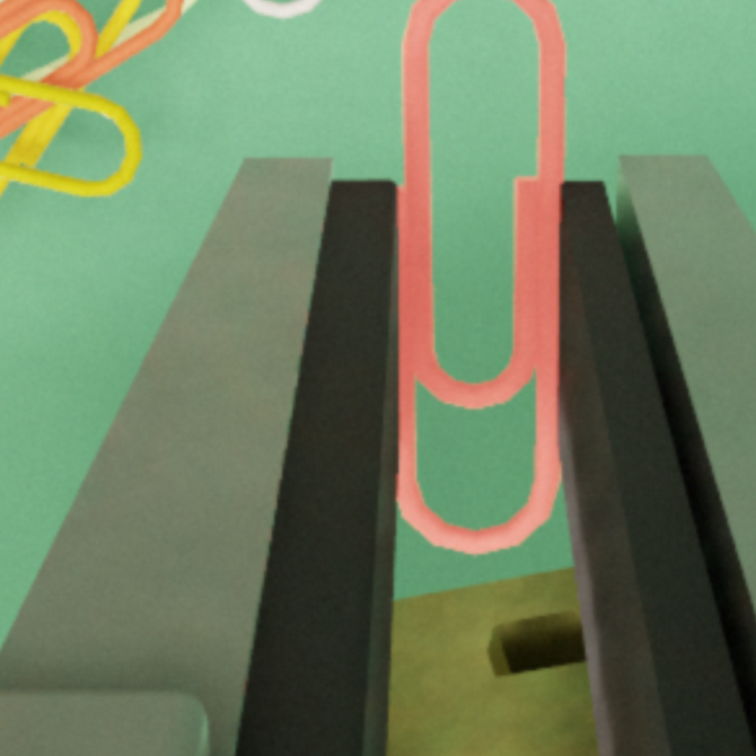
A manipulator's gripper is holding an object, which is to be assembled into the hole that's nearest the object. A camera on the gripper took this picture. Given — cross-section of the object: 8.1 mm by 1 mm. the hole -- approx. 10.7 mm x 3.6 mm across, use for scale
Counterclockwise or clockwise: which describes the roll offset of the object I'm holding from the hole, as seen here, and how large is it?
Counterclockwise, 3°.
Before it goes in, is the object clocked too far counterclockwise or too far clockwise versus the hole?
counterclockwise
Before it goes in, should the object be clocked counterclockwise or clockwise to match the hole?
clockwise
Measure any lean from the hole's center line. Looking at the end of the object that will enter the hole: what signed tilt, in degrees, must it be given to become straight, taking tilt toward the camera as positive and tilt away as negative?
-15°
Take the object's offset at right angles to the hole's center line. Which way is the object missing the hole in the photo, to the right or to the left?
It's missing it to the left.
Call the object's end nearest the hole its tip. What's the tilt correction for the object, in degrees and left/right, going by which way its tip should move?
16° right
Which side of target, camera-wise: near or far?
Far.
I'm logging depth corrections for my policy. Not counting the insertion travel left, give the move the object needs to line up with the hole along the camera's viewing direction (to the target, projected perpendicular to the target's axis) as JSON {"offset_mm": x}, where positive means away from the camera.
{"offset_mm": -1}
